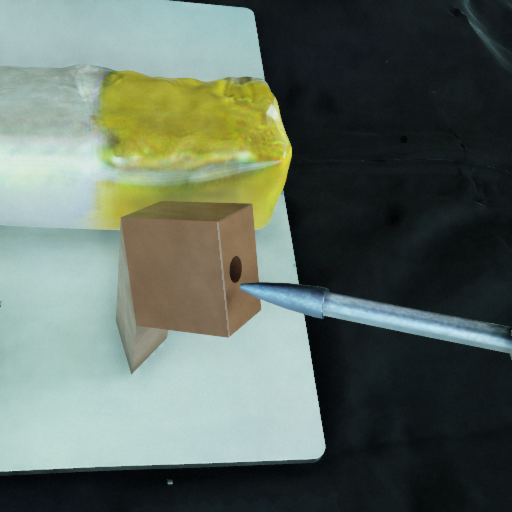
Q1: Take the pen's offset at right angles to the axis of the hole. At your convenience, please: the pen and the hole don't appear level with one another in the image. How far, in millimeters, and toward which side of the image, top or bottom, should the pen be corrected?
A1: Toward the top, 6 mm
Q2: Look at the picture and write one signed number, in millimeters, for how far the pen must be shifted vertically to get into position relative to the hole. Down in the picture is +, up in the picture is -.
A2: -6 mm
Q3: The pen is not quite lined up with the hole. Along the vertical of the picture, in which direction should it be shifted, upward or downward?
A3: Upward
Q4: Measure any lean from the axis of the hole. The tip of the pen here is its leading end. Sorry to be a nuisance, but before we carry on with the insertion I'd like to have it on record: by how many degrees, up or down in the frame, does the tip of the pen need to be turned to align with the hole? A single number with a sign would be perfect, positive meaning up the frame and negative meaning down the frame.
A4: -6°
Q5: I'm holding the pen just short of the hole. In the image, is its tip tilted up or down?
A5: Up
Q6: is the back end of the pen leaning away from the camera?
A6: yes
